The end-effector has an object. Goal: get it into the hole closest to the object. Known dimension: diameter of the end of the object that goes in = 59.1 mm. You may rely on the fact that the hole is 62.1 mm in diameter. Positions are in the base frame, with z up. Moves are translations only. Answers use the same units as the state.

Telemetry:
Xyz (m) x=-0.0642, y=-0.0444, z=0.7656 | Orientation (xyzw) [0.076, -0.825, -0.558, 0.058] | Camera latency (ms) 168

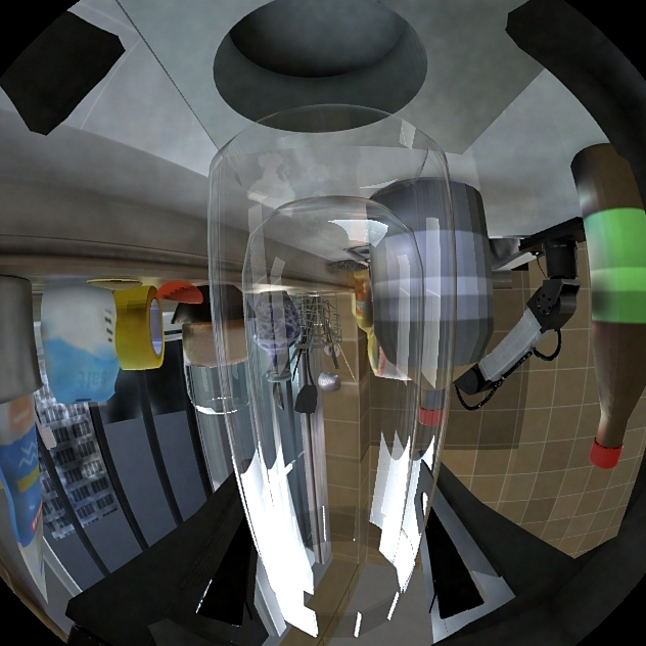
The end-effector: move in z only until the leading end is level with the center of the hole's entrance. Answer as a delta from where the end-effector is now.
x=0.0000, y=0.0000, z=-0.0297
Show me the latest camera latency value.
168 ms
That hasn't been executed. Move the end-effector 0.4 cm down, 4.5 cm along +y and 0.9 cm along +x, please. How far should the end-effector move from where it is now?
x=0.0090, y=0.0450, z=-0.0040
